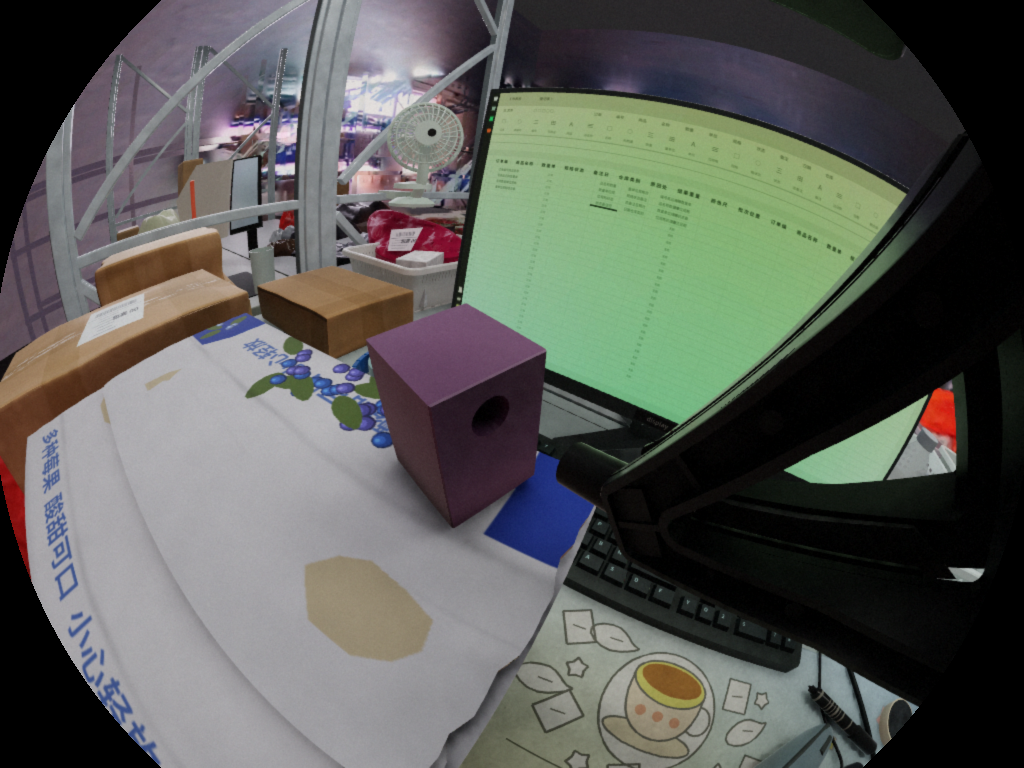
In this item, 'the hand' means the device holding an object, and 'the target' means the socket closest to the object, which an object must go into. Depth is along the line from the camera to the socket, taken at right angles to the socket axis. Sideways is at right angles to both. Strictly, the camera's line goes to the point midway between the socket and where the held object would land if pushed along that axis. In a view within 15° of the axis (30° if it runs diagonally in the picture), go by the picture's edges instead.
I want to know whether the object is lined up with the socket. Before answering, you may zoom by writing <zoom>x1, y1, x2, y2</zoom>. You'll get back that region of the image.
<zoom>440, 340, 660, 560</zoom>
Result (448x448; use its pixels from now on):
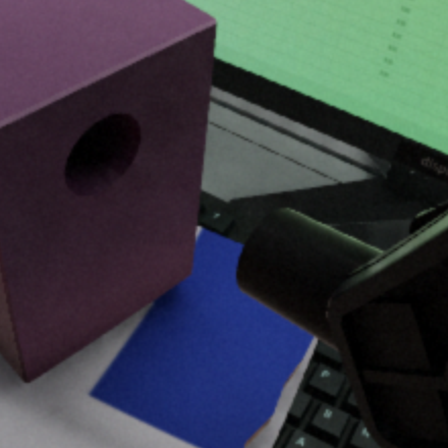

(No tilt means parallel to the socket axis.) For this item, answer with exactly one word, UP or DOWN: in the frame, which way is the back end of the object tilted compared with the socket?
UP

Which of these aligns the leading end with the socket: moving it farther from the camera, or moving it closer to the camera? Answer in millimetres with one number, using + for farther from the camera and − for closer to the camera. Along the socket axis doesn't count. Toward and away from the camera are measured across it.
+3.0

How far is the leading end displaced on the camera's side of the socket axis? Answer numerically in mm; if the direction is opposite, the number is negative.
+3.0

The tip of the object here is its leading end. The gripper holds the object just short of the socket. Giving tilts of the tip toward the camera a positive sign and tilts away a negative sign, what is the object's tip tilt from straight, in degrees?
-9°
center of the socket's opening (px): [103, 155]
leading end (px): [268, 251]
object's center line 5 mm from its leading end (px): [310, 274]
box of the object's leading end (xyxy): [235, 207, 297, 294]
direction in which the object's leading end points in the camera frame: [-0.67, -0.29, 0.68]
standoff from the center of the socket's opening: 23.6 mm
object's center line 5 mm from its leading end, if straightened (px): [308, 283]
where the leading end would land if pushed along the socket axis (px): [109, 125]
